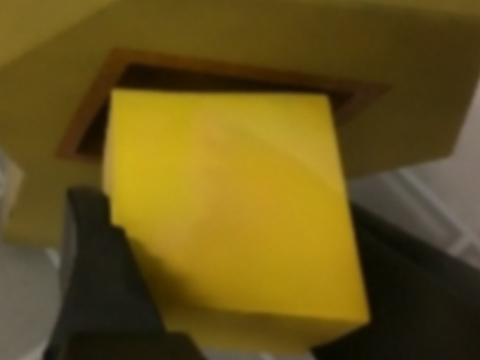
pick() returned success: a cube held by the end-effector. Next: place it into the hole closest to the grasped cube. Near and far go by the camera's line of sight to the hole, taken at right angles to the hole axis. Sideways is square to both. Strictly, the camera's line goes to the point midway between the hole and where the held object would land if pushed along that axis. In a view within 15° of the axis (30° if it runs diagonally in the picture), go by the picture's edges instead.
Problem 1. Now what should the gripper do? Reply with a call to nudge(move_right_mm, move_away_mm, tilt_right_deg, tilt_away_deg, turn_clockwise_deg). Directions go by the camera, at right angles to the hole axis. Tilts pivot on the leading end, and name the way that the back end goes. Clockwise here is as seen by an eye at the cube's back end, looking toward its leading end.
nudge(-0.2, 2.3, 0, 1, 12)
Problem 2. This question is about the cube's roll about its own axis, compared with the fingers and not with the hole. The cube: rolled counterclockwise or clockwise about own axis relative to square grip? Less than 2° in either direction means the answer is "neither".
Counterclockwise
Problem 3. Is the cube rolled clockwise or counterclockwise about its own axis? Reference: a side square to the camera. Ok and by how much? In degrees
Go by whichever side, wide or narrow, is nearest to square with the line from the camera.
Clockwise, 12°
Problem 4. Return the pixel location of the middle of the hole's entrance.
(198, 127)
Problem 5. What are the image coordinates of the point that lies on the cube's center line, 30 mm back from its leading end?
(217, 300)
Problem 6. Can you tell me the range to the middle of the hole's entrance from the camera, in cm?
13.6 cm
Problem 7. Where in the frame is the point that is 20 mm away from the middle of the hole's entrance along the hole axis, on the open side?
(208, 230)
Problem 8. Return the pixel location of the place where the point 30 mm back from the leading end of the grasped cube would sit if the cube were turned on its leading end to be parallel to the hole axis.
(216, 301)
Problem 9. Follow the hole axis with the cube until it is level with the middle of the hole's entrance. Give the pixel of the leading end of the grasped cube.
(198, 122)
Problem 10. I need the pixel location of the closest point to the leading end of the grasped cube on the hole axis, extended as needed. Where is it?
(199, 139)
